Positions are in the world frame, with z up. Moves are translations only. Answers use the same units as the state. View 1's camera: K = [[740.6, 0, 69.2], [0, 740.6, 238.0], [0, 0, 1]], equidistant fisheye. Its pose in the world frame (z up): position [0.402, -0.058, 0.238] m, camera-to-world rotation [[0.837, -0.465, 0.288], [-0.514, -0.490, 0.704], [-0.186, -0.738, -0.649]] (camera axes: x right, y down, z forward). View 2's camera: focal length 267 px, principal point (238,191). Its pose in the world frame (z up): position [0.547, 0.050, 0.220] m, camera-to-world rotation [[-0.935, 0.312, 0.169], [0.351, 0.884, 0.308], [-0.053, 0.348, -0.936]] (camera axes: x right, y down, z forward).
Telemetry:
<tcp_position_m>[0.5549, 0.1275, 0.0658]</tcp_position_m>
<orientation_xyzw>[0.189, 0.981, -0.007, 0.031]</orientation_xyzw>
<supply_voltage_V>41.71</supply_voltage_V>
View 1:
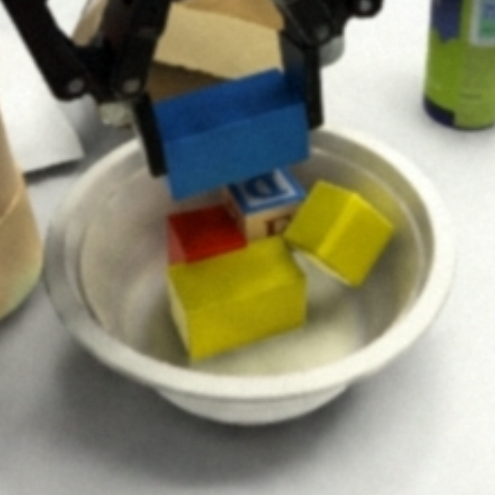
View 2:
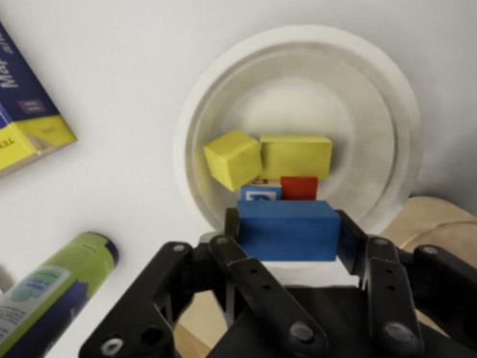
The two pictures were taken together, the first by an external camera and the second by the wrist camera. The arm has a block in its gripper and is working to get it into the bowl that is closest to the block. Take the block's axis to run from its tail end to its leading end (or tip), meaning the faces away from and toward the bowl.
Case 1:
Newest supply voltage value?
41.71 V
